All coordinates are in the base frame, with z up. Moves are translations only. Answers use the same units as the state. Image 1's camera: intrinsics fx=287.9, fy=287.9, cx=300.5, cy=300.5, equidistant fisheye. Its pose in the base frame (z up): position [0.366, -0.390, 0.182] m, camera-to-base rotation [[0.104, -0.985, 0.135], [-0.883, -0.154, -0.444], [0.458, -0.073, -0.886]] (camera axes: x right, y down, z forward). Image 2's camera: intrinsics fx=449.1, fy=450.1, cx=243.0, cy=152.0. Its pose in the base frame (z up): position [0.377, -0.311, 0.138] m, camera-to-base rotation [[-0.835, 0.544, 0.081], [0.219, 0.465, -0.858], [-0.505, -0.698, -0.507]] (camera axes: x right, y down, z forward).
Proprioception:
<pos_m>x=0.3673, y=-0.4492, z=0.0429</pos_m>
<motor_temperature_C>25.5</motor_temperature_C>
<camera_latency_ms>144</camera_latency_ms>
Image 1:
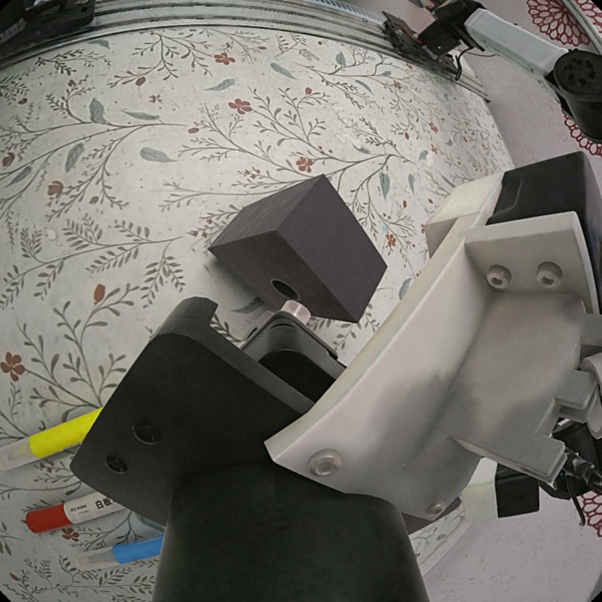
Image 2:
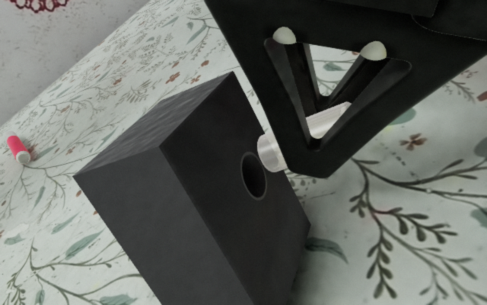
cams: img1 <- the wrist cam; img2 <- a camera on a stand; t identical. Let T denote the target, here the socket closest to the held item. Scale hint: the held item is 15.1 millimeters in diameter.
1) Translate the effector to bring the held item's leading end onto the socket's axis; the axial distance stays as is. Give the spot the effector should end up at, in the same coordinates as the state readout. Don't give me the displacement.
x=0.3733, y=-0.4383, z=0.0443

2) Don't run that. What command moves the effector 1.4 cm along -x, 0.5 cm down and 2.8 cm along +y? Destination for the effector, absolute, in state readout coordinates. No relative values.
x=0.3533, y=-0.4212, z=0.0379
